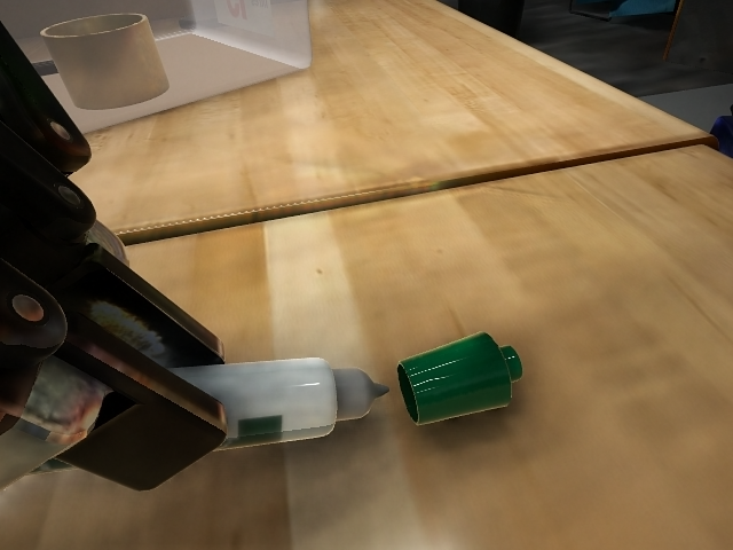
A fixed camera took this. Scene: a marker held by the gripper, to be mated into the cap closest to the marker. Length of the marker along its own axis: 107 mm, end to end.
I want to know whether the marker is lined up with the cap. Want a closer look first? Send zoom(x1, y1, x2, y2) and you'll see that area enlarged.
zoom(210, 240, 520, 550)
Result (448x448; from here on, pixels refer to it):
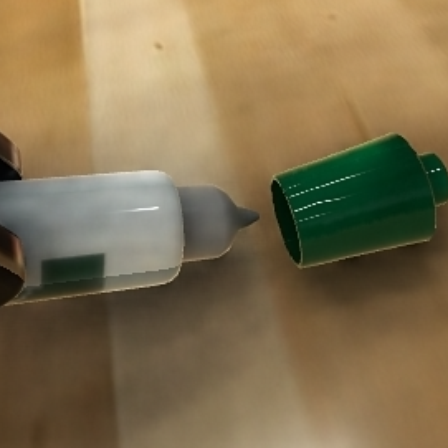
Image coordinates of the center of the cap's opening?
(285, 221)
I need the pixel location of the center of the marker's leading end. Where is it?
(258, 215)
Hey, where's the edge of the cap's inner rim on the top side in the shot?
(273, 179)
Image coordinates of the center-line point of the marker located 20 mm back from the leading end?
(140, 227)
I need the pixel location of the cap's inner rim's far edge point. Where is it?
(278, 223)
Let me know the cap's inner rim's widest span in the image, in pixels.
88
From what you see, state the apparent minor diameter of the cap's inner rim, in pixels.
16
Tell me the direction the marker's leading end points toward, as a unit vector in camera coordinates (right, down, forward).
[0.94, -0.02, 0.33]
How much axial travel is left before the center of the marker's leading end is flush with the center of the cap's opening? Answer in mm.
3 mm
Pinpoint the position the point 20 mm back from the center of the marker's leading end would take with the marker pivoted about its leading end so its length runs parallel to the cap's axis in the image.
(141, 249)
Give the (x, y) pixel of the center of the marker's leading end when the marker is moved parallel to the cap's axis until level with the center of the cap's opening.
(277, 210)
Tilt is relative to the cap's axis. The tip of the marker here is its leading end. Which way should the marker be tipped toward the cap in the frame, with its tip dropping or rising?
rising
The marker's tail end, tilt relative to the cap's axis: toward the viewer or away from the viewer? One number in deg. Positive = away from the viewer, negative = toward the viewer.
-12
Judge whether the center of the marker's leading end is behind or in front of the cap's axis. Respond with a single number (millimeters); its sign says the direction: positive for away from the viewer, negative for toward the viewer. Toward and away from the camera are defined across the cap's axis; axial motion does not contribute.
4
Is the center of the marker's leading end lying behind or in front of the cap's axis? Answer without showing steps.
behind
